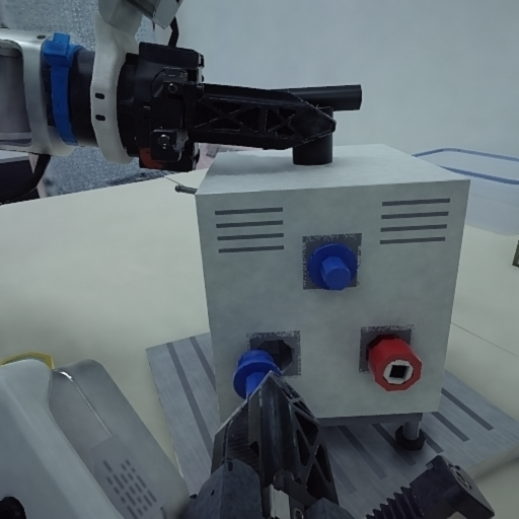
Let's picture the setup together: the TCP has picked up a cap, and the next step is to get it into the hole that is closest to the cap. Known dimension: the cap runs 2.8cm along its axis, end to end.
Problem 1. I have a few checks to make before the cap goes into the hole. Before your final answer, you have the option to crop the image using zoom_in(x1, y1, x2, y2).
zoom_in(190, 290, 340, 440)
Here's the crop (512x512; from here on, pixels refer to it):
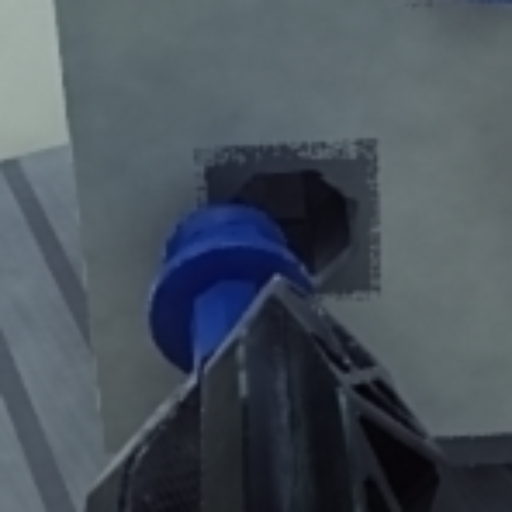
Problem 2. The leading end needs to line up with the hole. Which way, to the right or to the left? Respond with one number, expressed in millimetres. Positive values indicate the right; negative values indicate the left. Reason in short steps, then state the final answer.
Leading end at [224, 248], hole at [290, 227]
Gap along the axis ≈ 4.9 mm
Pushed straight in, it lands at [224, 228]
Its miss has a component of 65.9 px to the left
Scale that way ≈ 6.67 px/mm
Offset = 65.9 / 6.67 = 9.9 mm
Final answer: 9.9
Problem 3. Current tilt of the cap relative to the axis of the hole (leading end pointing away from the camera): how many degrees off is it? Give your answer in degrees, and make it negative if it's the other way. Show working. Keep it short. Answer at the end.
Leading end at [224, 248]
10 mm back along its center line: [229, 290]
If it were straight, that would be at [225, 291]
The difference has a component of 0.8 px nearer to the camera
At about 5.87 px/mm, that's 0.8 / 5.87 = 0.1 mm
Its rear end leans asin(0.1 / 10) = 1° that way, so its leading end points further from the camera
Final answer: 1
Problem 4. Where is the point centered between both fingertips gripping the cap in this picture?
[247, 341]
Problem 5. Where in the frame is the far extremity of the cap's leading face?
[227, 296]
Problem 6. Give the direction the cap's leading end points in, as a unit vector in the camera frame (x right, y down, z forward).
[-0.08, -0.36, 0.93]
